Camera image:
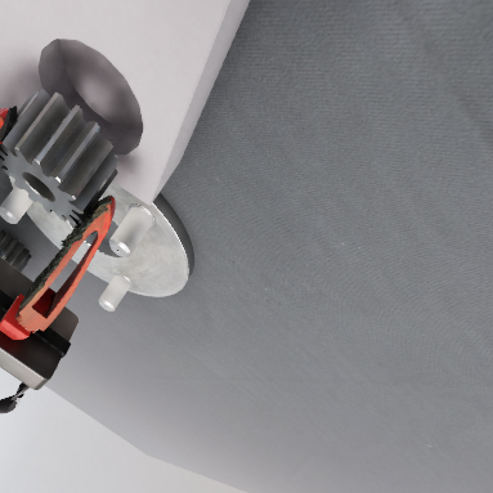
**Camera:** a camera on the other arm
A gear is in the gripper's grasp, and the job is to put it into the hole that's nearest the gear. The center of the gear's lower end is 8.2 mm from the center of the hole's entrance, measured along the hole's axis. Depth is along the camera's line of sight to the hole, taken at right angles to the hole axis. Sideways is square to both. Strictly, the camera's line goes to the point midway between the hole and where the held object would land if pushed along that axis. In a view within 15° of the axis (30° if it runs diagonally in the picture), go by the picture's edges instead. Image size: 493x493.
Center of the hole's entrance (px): [90, 103]
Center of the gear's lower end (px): [75, 136]
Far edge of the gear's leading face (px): [62, 153]
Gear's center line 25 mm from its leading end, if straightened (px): [40, 183]
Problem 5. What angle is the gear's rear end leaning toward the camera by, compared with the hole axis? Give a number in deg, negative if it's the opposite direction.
-8
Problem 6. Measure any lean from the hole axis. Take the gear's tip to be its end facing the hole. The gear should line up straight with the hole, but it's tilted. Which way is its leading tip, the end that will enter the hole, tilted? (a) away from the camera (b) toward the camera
b
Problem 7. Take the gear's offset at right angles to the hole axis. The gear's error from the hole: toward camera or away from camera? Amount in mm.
Away from camera, 10 mm.
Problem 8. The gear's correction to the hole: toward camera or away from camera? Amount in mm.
Toward camera, 10 mm.
